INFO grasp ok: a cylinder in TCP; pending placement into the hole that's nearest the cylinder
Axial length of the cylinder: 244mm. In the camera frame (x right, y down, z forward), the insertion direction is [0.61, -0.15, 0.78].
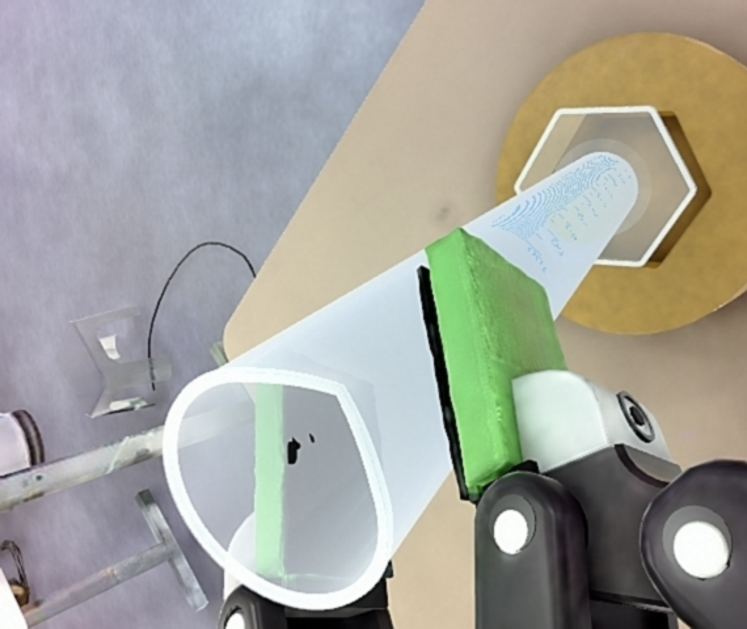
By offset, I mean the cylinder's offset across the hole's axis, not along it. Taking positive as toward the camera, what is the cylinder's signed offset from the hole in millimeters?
-1.3 mm

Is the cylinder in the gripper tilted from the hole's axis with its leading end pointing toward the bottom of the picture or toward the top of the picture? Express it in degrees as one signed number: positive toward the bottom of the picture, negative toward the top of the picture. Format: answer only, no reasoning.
-9

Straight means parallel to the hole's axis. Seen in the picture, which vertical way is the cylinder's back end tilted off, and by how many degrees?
Down, 9°

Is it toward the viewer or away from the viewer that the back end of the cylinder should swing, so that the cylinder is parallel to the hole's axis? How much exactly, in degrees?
away, 13 degrees

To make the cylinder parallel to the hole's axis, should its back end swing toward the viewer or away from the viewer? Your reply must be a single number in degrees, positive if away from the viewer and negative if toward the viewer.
+13
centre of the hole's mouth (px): (621, 190)
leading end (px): (601, 187)
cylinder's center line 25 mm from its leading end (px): (591, 197)
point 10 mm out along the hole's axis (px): (613, 190)
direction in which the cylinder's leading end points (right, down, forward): [0.40, -0.32, 0.86]
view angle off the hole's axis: 21 degrees
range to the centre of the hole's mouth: 32.2 cm
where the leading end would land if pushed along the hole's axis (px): (618, 187)
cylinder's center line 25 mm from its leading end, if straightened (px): (577, 187)
